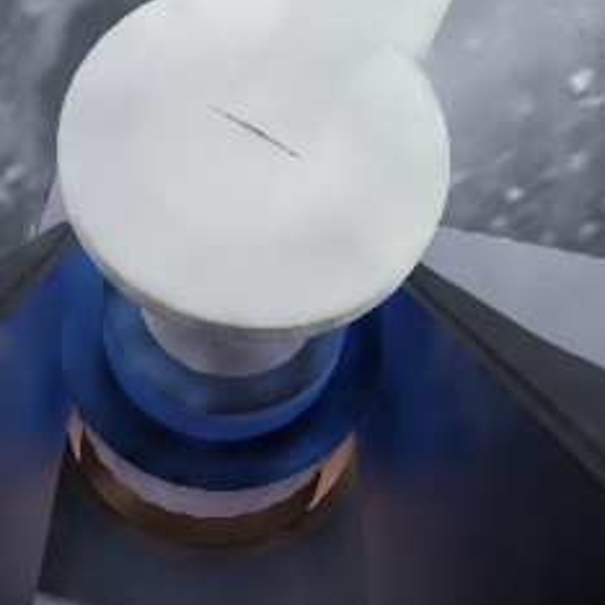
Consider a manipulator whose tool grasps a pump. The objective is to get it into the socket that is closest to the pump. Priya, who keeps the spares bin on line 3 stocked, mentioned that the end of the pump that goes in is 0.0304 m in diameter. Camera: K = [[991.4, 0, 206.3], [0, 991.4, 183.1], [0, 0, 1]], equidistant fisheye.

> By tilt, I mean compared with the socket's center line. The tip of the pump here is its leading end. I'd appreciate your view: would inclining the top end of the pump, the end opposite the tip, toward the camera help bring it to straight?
No
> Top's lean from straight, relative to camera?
3.0° toward the camera.
